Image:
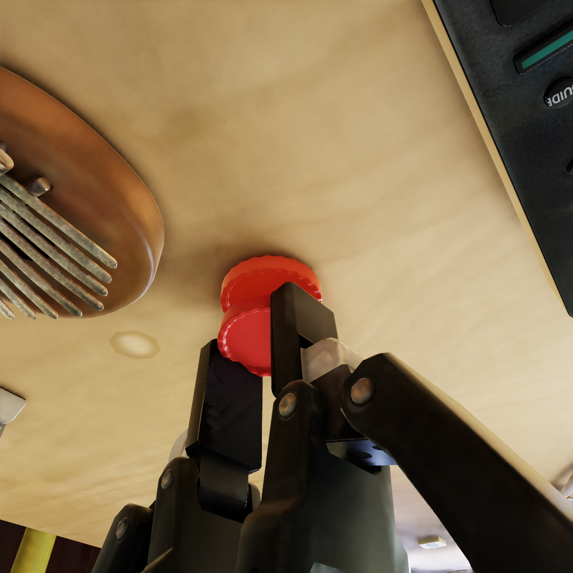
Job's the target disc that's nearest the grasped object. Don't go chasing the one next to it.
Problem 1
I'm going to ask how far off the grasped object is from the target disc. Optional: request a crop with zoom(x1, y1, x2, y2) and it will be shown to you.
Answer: zoom(160, 240, 340, 420)
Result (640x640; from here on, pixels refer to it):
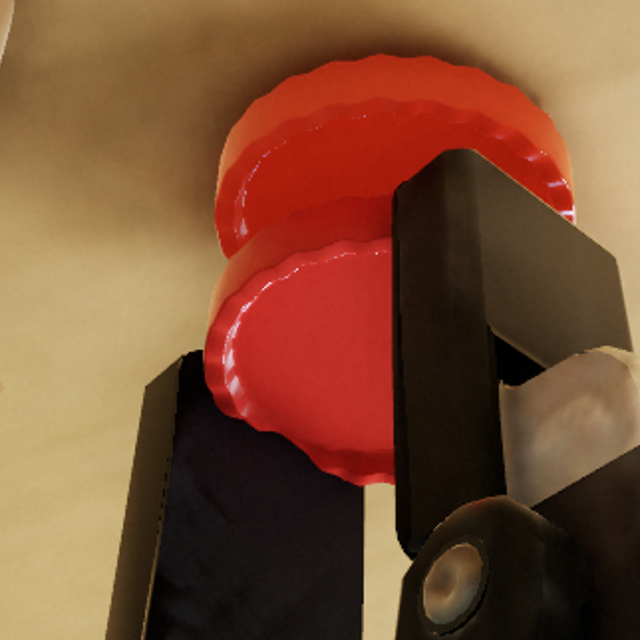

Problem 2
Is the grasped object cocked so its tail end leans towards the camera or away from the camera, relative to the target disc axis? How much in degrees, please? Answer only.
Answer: towards, 6°

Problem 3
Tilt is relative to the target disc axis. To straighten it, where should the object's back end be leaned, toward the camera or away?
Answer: It should be leaned away from the camera.

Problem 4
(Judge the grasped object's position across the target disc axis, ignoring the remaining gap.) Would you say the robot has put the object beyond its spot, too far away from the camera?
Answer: Yes

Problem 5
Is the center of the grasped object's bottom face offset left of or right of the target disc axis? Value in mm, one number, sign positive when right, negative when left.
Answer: -1
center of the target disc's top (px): (395, 230)
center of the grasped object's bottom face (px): (387, 323)
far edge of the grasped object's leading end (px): (386, 437)
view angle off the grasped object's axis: 46°
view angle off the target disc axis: 49°
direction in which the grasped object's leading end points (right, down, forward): [-0.01, -0.65, 0.76]
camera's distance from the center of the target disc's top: 13.6 cm
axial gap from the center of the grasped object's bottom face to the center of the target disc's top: 4 mm
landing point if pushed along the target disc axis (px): (388, 287)
